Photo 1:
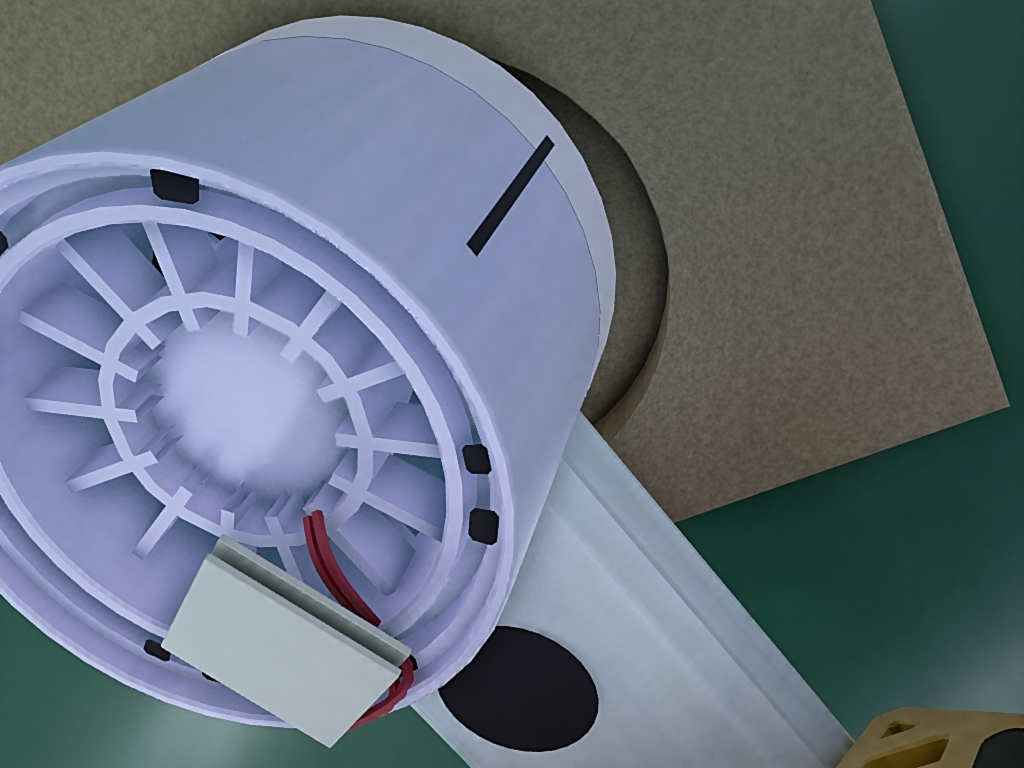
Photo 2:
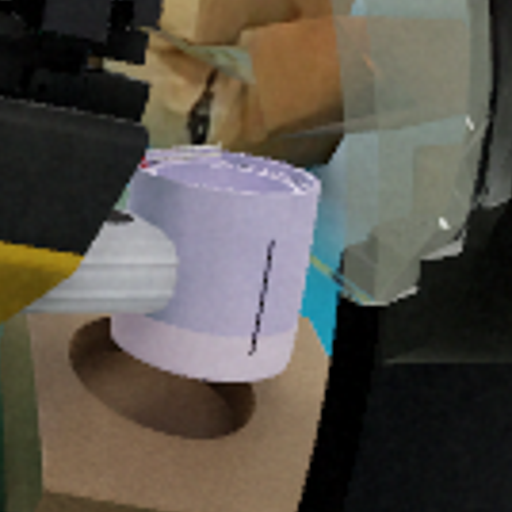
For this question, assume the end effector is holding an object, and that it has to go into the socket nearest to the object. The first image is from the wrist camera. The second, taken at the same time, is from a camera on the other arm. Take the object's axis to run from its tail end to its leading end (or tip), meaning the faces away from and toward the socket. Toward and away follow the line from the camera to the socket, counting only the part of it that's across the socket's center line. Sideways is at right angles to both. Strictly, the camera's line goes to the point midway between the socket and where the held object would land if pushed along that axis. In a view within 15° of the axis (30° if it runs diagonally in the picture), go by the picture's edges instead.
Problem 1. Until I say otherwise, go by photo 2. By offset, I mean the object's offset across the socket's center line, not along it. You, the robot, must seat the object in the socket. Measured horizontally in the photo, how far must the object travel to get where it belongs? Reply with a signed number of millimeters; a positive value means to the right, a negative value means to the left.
-9 mm
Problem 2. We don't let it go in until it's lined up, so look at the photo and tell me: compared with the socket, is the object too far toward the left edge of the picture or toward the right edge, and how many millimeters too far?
Toward the right edge, 9 mm
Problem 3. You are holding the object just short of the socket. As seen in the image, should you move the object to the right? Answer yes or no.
No
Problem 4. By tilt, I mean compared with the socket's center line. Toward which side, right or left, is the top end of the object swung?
left
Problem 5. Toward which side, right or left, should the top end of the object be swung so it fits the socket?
right
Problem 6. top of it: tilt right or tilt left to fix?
right
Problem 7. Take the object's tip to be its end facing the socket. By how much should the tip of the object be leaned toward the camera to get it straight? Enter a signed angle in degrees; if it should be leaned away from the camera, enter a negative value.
-8°
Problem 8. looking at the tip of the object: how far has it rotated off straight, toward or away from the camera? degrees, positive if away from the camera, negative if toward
-8°
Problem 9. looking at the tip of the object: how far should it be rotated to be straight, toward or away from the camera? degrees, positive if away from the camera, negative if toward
+8°
